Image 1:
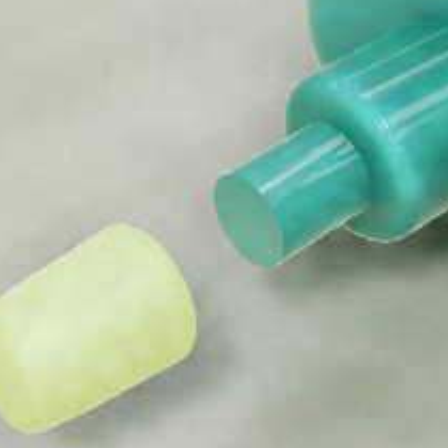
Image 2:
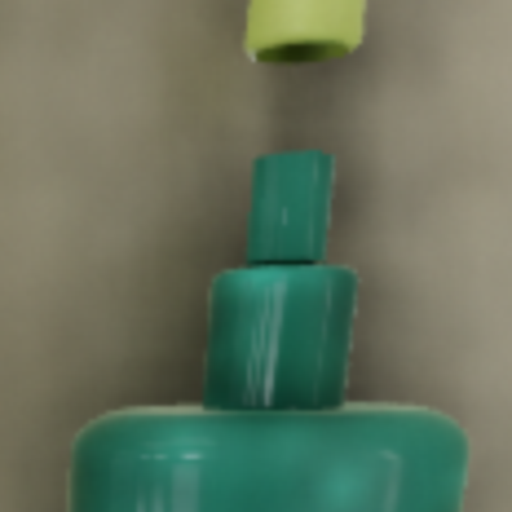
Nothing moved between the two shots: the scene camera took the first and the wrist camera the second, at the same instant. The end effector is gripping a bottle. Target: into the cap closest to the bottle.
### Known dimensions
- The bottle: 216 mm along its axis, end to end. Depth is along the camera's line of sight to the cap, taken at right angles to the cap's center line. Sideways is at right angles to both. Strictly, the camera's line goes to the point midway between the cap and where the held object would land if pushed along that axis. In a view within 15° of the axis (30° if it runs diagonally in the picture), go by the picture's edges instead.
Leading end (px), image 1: (247, 221)
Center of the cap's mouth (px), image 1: (153, 287)
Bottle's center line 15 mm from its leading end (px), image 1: (374, 144)
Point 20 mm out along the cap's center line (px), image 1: (332, 183)
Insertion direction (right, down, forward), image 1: [-0.75, 0.35, -0.56]
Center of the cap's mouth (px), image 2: (301, 53)
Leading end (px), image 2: (293, 158)
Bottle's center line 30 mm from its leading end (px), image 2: (268, 450)
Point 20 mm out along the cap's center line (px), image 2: (282, 265)
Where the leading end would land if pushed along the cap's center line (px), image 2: (303, 49)
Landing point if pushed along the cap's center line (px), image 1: (155, 274)
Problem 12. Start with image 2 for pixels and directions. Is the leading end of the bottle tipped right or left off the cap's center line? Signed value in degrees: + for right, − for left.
0
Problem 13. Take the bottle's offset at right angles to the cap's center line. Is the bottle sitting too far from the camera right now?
No
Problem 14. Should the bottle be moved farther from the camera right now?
Yes
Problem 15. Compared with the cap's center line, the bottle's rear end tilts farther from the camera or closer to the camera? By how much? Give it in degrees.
Closer, 1 degree
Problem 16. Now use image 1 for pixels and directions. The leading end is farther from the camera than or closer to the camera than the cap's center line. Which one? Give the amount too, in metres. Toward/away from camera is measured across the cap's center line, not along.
Closer, 0.0015 m
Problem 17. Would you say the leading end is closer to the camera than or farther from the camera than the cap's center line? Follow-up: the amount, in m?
Closer, 0.0015 m
